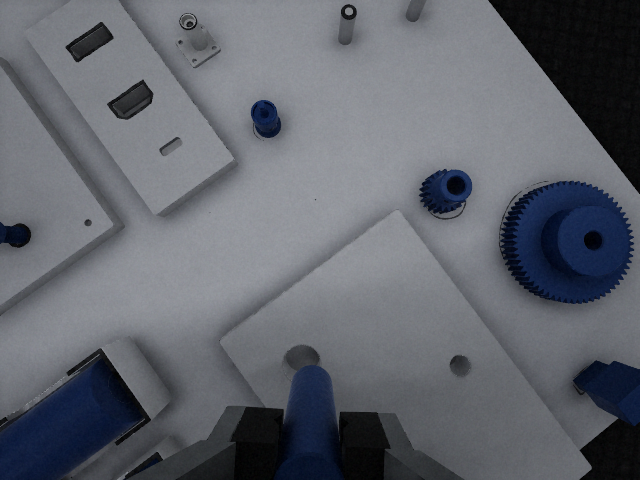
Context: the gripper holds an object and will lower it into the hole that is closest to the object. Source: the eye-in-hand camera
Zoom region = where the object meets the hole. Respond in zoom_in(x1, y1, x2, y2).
zoom_in(180, 270, 390, 480)
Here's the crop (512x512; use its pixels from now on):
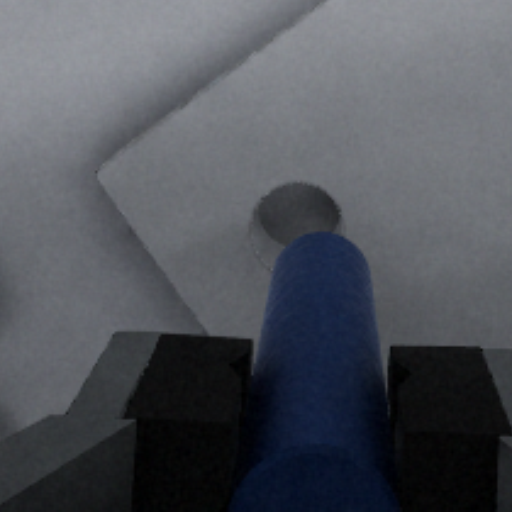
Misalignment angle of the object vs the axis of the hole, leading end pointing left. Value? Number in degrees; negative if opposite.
-0.3
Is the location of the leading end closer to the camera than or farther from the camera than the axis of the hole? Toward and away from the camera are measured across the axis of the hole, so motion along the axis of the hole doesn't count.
closer
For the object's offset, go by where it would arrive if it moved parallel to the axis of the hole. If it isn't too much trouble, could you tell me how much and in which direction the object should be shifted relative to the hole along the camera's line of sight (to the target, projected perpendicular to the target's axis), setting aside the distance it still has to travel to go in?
1.7 mm away from the camera
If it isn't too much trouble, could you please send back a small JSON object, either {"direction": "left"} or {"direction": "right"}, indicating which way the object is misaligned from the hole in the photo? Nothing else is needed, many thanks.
{"direction": "right"}
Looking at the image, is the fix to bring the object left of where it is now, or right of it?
The fix is to bring it left.
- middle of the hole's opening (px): (297, 231)
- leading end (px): (321, 281)
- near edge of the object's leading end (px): (324, 230)
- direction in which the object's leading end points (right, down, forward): [-0.01, 0.05, 1.00]
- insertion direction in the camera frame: [-0.02, 0.05, 1.00]
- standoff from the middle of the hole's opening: 24.8 mm
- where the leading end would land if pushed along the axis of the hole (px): (322, 223)
